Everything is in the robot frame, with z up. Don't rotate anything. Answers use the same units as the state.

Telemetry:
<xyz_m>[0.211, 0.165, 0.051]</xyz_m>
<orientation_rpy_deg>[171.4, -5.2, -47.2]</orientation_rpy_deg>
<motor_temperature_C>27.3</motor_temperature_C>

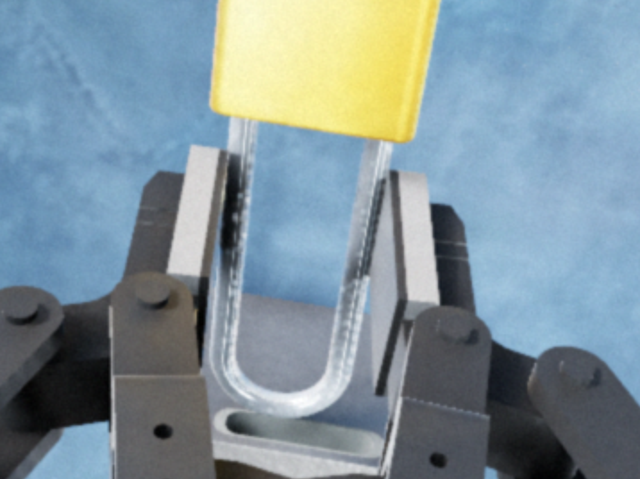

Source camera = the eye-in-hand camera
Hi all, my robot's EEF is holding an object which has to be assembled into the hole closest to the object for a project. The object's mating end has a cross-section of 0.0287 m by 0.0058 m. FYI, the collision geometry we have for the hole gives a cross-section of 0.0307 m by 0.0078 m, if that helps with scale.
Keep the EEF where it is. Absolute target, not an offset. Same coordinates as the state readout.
[0.211, 0.165, 0.051]
